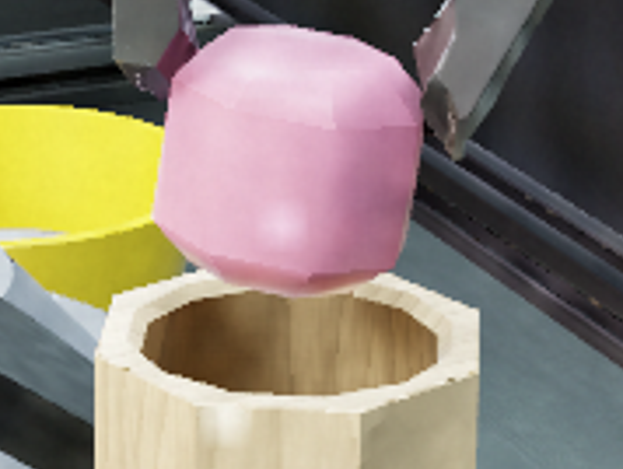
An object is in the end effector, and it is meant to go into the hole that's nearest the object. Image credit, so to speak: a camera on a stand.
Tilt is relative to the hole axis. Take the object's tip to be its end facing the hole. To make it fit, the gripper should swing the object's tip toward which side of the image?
Right
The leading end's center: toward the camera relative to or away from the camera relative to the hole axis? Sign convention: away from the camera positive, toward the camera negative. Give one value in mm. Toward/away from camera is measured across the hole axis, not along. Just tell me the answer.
-2
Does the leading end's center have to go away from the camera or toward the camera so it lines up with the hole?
Away
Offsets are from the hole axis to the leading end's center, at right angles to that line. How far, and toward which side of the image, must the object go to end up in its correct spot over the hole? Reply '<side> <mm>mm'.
right 2mm
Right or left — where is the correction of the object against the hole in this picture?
Right
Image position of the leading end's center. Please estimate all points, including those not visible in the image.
(273, 267)
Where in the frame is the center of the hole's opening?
(291, 331)
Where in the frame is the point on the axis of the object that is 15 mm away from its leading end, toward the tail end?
(294, 137)
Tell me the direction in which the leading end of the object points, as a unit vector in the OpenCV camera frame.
[-0.15, 0.97, 0.18]
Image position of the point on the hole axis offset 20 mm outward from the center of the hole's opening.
(293, 162)
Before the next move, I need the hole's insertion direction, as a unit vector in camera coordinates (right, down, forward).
[0.00, 0.97, 0.23]
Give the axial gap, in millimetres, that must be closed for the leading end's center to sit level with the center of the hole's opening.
8 mm
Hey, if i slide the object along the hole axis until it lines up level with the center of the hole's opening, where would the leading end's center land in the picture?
(273, 338)
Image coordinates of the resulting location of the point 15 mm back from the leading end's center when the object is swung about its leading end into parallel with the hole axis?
(275, 138)
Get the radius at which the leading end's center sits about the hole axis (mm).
3
